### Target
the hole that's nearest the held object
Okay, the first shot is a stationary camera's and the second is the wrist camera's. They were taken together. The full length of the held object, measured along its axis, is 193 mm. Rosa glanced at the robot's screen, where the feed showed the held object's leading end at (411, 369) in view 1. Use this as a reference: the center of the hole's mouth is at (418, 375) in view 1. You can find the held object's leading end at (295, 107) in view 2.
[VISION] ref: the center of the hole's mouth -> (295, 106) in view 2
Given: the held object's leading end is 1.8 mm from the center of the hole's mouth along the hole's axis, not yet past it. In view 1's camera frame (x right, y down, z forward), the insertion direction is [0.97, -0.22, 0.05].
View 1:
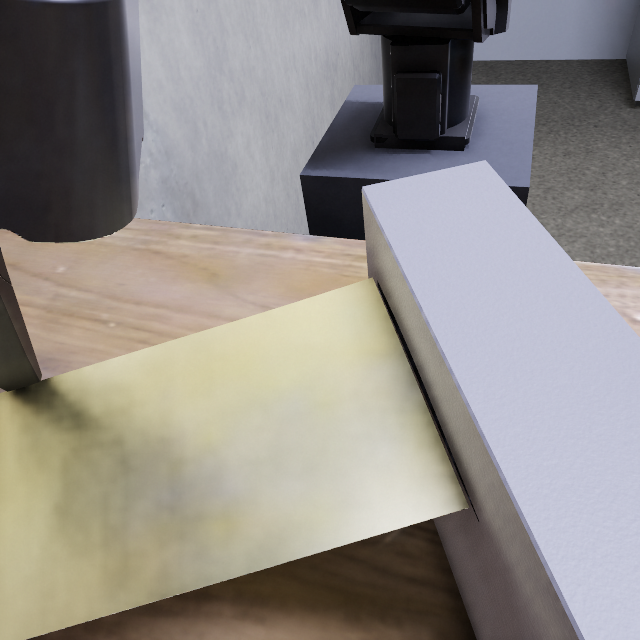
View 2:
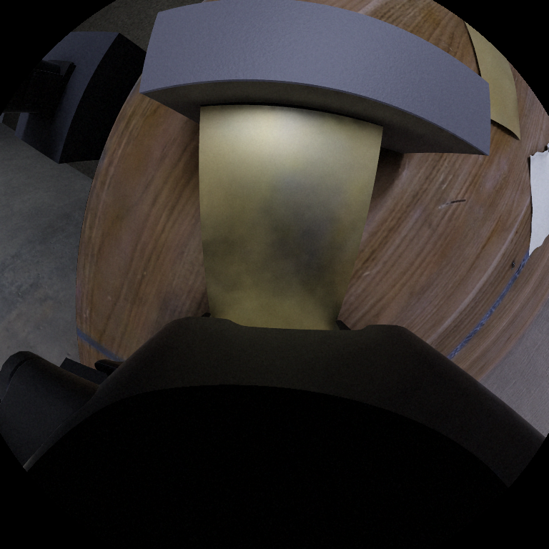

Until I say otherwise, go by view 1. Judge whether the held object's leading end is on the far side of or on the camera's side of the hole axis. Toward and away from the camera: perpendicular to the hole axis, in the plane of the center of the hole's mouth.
Camera's side
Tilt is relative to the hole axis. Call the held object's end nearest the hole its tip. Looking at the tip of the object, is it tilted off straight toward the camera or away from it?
Toward
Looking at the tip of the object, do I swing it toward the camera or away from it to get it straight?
Away
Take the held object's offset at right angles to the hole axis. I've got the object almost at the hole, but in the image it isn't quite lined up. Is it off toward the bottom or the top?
top
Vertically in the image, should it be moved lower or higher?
Lower
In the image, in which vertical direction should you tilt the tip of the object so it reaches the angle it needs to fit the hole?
Down
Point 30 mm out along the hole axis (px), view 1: (312, 400)
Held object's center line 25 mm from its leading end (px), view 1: (324, 396)
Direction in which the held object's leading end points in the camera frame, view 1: [0.96, -0.29, -0.02]
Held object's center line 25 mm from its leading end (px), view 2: (290, 162)
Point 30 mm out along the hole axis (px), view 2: (289, 170)
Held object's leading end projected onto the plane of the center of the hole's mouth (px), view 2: (295, 104)
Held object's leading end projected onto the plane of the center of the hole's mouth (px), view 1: (418, 368)
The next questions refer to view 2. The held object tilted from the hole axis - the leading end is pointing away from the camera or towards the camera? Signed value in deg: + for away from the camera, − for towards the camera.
-6
